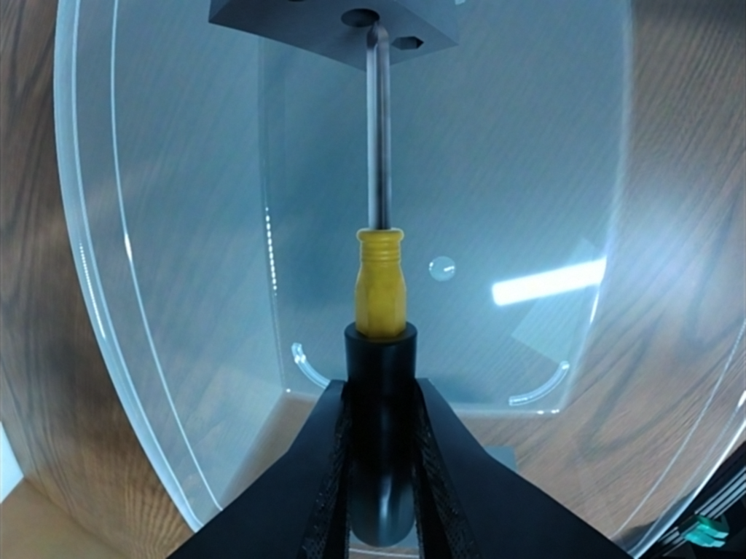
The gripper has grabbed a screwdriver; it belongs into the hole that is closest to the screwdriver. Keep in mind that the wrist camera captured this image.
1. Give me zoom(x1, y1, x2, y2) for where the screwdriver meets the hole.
zoom(290, 0, 500, 210)
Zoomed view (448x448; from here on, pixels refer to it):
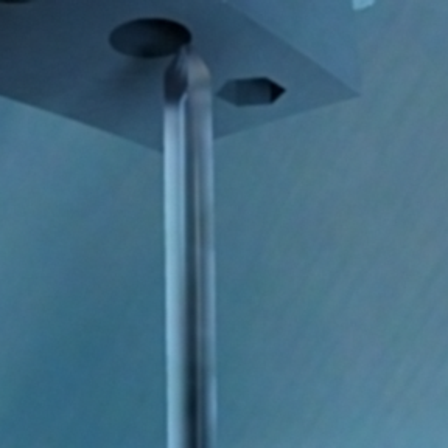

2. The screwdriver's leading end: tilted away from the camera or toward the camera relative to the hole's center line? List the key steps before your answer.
If it were straight, the screwdriver would be seen about 59° from end-on
It's seen about 64° from end-on
Its back end leans 64 - 59 = 5° away from the camera, so its leading end points toward the camera
Answer: toward

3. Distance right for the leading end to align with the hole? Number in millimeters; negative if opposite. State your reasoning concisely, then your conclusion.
Leading end at (186, 44), hole at (150, 38)
Gap along the axis ≈ 3.0 mm
Pushed straight in, it lands at (185, 22)
Its miss has a component of 36.1 px right
Scale that way ≈ 9.28 px/mm
Offset = 36.1 / 9.28 = 3.9 mm
Answer: -3.9

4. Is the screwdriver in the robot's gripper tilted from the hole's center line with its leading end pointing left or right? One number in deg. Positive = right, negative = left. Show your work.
Leading end at (186, 44)
30 mm back along its center line: (191, 311)
If it were straight, that would be at (195, 306)
The difference has a component of 4.1 px left
At about 10.09 px/mm, that's 4.1 / 10.09 = 0.4 mm
Its back end leans asin(0.4 / 30) = 1° that way, so its leading end points right
Answer: 1

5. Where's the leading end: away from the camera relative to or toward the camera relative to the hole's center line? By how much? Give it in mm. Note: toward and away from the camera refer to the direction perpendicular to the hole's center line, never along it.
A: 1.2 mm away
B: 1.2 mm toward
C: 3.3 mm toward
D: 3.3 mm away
C

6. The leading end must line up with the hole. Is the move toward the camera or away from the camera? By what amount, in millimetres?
3.3 mm away

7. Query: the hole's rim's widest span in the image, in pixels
83

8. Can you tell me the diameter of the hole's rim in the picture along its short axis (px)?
40

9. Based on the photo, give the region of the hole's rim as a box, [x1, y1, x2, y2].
[108, 18, 191, 58]

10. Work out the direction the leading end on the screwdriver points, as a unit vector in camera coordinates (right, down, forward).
[-0.01, -0.97, -0.23]

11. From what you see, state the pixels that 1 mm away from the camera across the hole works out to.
4.4

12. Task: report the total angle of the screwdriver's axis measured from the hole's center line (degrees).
5
